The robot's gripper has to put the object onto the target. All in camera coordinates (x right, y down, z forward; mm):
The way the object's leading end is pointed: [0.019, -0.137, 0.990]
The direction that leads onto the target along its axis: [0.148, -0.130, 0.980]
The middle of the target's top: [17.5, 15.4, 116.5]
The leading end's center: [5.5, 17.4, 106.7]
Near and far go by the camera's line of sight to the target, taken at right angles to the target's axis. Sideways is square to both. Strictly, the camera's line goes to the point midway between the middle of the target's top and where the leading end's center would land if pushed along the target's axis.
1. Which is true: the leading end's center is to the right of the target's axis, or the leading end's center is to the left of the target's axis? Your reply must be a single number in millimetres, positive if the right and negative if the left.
-10
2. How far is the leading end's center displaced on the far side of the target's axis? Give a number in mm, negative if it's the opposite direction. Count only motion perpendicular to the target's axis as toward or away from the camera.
2
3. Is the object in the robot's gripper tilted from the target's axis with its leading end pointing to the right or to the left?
left
